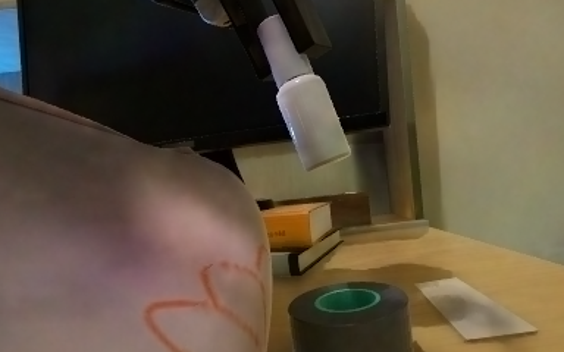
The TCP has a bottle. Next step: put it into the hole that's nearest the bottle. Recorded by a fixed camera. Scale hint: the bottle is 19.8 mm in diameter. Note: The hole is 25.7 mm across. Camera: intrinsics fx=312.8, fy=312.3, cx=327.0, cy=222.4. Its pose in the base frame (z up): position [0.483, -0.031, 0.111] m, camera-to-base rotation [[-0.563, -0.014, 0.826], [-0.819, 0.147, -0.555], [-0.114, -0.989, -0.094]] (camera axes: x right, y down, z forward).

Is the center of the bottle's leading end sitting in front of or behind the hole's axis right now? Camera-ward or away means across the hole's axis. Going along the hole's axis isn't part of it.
In front
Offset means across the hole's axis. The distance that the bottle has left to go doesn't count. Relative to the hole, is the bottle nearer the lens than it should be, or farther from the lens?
Nearer
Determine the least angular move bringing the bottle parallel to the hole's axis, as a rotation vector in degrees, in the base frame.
[14, -8, 0]
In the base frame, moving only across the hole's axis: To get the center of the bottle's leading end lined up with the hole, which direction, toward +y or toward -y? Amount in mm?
-y, 6.3 mm
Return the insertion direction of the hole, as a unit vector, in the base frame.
[0.00, 0.00, -1.00]
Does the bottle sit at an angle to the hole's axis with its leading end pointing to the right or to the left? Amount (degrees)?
Right, 15°
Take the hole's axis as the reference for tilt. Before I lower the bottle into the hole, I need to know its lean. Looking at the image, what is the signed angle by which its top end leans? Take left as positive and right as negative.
15°
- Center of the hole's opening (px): (347, 299)
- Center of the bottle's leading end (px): (329, 164)
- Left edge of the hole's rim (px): (318, 302)
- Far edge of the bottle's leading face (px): (329, 165)
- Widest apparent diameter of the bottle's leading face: 50 px
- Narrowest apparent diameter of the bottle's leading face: 3 px
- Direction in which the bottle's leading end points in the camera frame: [0.38, 0.92, 0.11]
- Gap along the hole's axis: 60.1 mm
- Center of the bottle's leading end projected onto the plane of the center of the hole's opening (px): (345, 307)
